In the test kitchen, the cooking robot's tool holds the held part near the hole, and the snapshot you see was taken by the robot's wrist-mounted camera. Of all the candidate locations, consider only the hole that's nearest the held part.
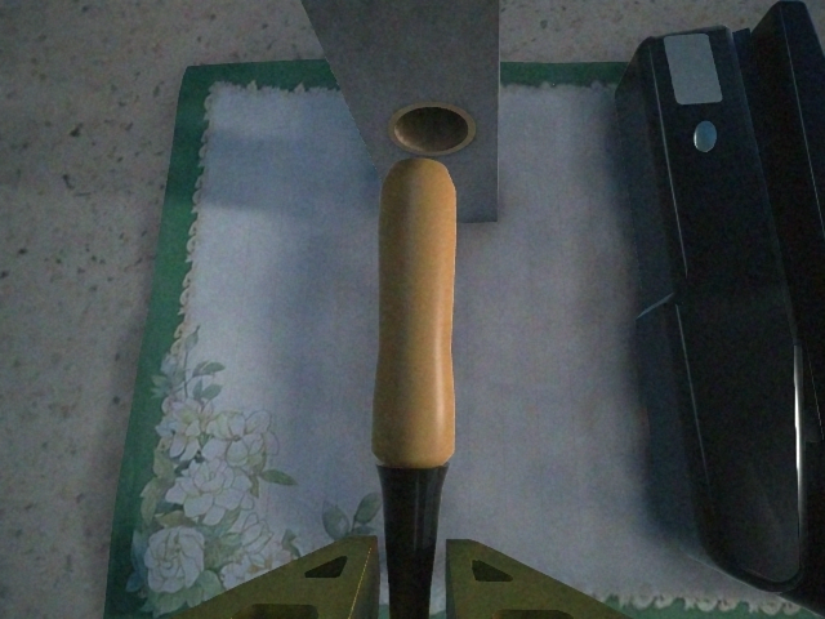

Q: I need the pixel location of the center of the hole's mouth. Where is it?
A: x=431, y=131
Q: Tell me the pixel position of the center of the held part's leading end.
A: x=418, y=166
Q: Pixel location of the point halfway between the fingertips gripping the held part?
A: x=412, y=562
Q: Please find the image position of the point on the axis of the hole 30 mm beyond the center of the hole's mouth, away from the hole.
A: x=428, y=265
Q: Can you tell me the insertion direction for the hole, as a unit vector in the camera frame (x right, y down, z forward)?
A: [0.03, -0.97, 0.25]
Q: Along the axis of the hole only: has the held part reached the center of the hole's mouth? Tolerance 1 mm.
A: no
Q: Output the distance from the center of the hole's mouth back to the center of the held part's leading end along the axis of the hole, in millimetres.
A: 12.3
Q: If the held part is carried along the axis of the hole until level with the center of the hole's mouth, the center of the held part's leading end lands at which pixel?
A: x=419, y=111
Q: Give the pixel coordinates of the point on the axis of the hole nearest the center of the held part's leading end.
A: x=430, y=183
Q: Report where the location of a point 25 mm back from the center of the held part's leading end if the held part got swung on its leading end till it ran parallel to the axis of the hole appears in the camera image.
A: x=414, y=290
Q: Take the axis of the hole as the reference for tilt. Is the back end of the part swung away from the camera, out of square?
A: Yes
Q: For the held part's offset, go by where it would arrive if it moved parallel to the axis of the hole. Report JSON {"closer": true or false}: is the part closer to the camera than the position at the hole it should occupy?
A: {"closer": true}
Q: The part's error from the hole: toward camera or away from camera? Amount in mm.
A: Toward camera, 6.4 mm.
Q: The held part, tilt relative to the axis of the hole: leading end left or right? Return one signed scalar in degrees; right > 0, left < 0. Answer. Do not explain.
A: -0.5
